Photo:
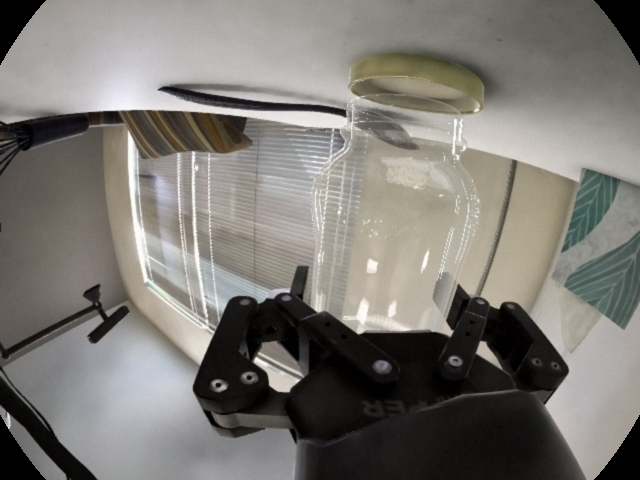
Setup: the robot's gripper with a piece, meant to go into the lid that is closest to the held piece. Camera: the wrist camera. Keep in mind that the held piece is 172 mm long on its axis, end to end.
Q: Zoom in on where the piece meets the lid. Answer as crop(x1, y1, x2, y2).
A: crop(200, 20, 580, 400)
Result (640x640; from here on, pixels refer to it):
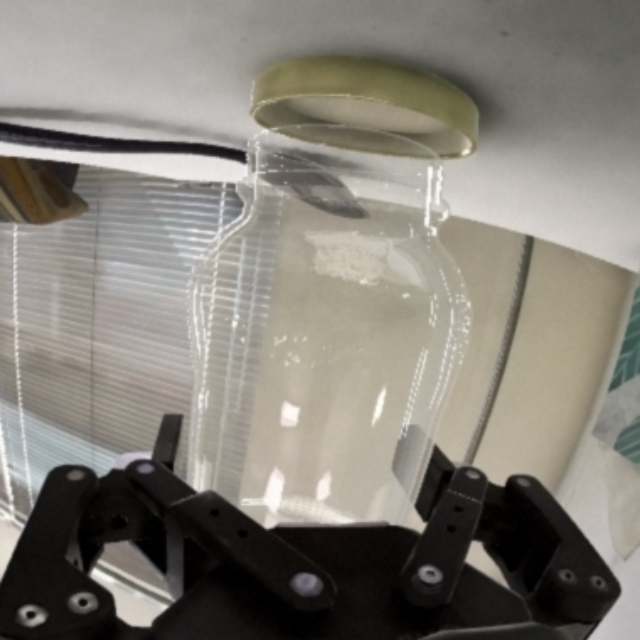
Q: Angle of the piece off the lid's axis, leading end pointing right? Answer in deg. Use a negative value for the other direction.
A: -2
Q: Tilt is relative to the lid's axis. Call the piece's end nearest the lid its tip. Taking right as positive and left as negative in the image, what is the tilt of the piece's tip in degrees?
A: -2°
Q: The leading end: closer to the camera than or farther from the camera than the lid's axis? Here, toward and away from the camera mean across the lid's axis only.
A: farther
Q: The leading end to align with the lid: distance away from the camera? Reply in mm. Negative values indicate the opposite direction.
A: -5.0
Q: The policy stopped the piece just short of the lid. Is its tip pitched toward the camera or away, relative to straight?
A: Its tip is pitched away from the camera.
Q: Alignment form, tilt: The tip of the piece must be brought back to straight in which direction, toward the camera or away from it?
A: The tip must be brought back 3° toward the camera.
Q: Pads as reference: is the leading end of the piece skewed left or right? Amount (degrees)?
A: 1° right
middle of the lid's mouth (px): (363, 131)
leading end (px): (346, 151)
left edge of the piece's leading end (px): (250, 145)
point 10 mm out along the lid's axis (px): (360, 164)
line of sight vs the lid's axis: 76°
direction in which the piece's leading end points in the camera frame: [0.07, -0.95, -0.30]
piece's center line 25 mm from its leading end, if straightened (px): (336, 231)
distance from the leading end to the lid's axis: 6.8 mm
